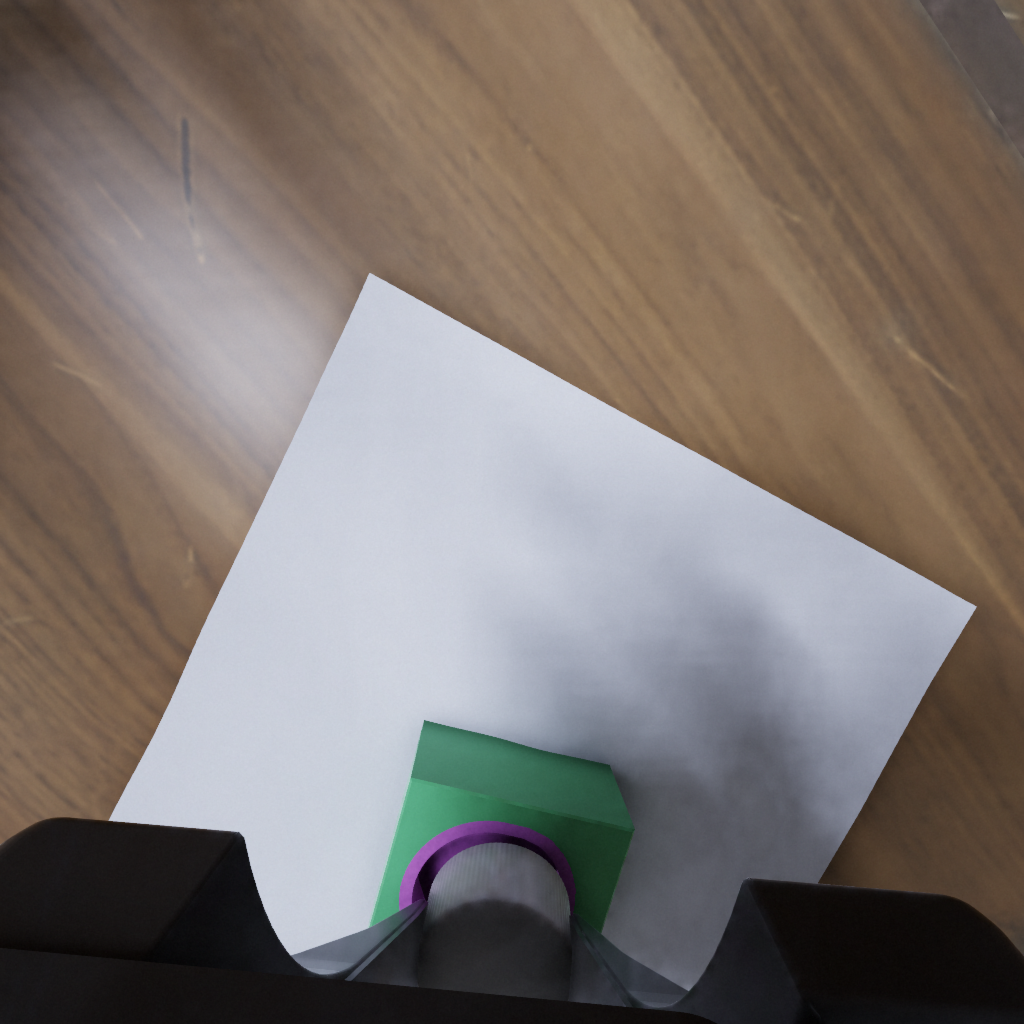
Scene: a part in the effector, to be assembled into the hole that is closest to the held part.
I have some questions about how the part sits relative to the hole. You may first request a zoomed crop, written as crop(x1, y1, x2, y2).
crop(380, 724, 680, 1024)
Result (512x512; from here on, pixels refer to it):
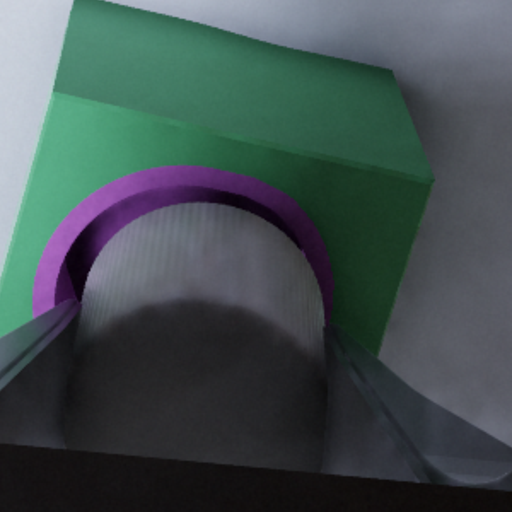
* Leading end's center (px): (207, 313)
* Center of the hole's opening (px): (184, 302)
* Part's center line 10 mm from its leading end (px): (204, 373)
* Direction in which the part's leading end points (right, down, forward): [0.03, -0.11, 0.99]
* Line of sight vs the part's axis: 43°
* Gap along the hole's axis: 1.7 mm
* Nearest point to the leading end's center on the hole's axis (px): (184, 312)
